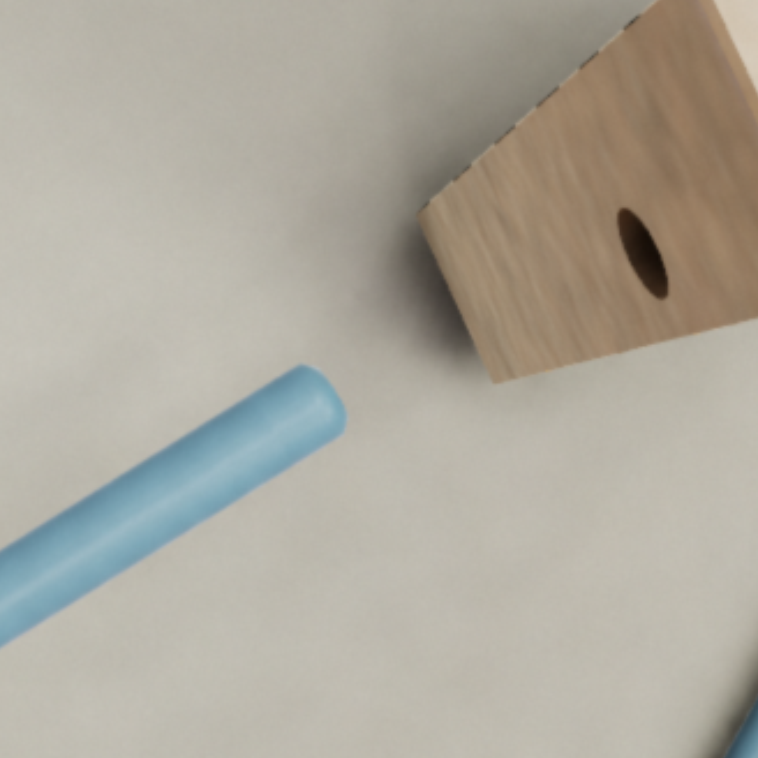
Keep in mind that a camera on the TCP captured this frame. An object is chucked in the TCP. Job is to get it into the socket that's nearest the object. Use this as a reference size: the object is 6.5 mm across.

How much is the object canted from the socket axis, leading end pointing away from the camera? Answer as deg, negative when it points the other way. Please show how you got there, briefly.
If it were straight, the object would be seen about 83° from end-on
It's seen about 82° from end-on
Its tail end leans 83 - 82 = 1° closer to the camera, so its leading end points farther from the camera
So: 1

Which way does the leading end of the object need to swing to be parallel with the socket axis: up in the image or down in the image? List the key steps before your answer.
Leading end at [331, 392]
20 mm back along its center line: [114, 528]
If it were straight, that would be at [97, 497]
The difference has a component of 34.9 px down in the image
At about 12.95 px/mm, that's 34.9 / 12.95 = 2.7 mm
Its tail end leans asin(2.7 / 20) = 8° that way, so its leading end points up in the image
So: down

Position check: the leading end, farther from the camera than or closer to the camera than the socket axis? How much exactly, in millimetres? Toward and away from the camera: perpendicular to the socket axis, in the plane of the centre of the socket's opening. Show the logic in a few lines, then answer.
Leading end at [331, 392], socket at [642, 253]
Gap along the axis ≈ 29.3 mm
Pushed straight in, it lands at [666, 242]
Its miss has a component of 26.6 px closer to the camera
Scale that way ≈ 3.89 px/mm
Offset = 26.6 / 3.89 = 6.8 mm
So: closer, 6.8 mm

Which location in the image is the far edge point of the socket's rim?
[628, 260]

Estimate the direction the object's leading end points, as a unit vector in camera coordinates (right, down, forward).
[0.85, -0.52, 0.09]

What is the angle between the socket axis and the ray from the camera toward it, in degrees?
73°

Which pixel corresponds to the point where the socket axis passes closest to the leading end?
[322, 397]
